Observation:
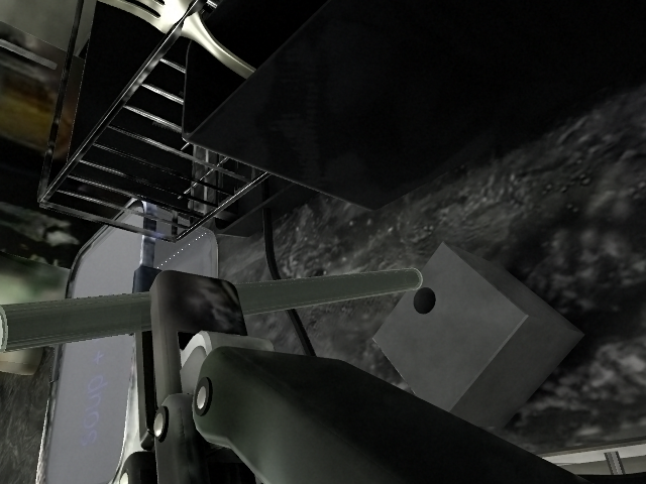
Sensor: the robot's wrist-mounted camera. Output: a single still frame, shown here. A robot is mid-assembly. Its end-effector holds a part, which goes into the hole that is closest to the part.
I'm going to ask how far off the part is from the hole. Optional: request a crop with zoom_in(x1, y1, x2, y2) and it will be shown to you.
zoom_in(350, 220, 470, 340)
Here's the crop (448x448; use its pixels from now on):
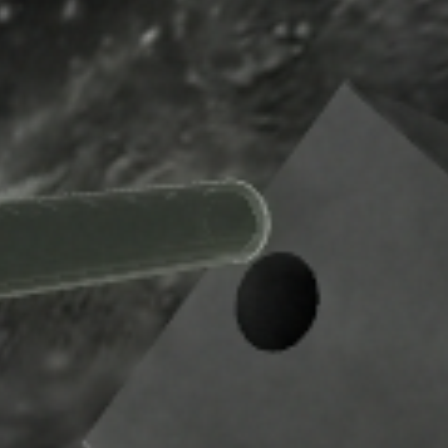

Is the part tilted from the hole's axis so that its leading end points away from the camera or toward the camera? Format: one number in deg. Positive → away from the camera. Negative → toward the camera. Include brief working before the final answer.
Leading end at (233, 221)
30 mm back along its center line: (85, 239)
If it were straight, that would be at (61, 164)
The difference has a component of 36.4 px toward the camera
At about 6.73 px/mm, that's 36.4 / 6.73 = 5.4 mm
Its back end leans asin(5.4 / 30) = 10° that way, so its leading end points away from the camera
=> +10
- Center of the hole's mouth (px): (276, 301)
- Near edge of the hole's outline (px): (316, 314)
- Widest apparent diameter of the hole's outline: 101 px
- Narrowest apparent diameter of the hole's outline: 81 px
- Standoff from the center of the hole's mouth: 10.6 mm
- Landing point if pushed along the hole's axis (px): (287, 239)
